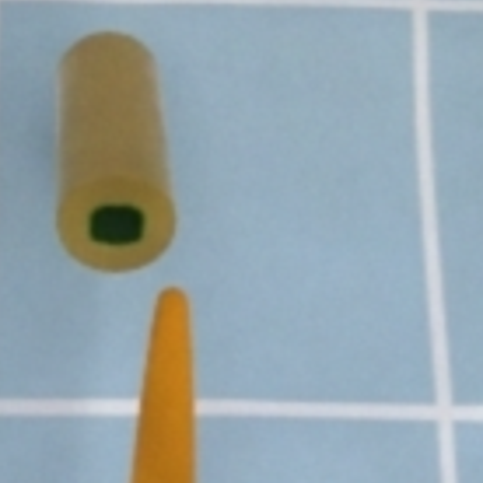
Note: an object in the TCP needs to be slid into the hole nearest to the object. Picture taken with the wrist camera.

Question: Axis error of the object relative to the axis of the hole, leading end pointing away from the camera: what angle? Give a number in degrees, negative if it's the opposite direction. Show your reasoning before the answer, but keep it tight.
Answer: If it were straight, the object would be seen about 40° from end-on
It's seen about 43° from end-on
Its tail end leans 43 - 40 = 3° away from the camera, so its leading end points towards the camera
Answer: -3

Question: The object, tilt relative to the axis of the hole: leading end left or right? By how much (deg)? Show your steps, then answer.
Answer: Leading end at (172, 291)
20 mm back along its center line: (166, 402)
If it were straight, that would be at (184, 396)
The difference has a component of 17.9 px left
At about 8.17 px/mm, that's 17.9 / 8.17 = 2.2 mm
Its tail end leans asin(2.2 / 20) = 6° that way, so its leading end points right
Answer: right, 6°

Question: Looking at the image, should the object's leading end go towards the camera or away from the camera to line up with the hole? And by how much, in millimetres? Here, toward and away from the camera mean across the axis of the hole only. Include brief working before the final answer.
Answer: Leading end at (172, 291), hole at (116, 225)
Gap along the axis ≈ 6.6 mm
Pushed straight in, it lands at (169, 260)
Its miss has a component of 39.4 px away from the camera
Scale that way ≈ 5.93 px/mm
Offset = 39.4 / 5.93 = 6.6 mm
Answer: towards, 6.6 mm

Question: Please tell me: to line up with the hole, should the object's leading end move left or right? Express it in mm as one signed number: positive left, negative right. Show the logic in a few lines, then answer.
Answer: Leading end at (172, 291), hole at (116, 225)
Gap along the axis ≈ 6.6 mm
Pushed straight in, it lands at (169, 260)
Its miss has a component of 49.7 px right
Scale that way ≈ 7.37 px/mm
Offset = 49.7 / 7.37 = 6.7 mm
Answer: 6.7
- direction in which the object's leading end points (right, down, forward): [0.06, -0.76, 0.65]
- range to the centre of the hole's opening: 16.0 cm
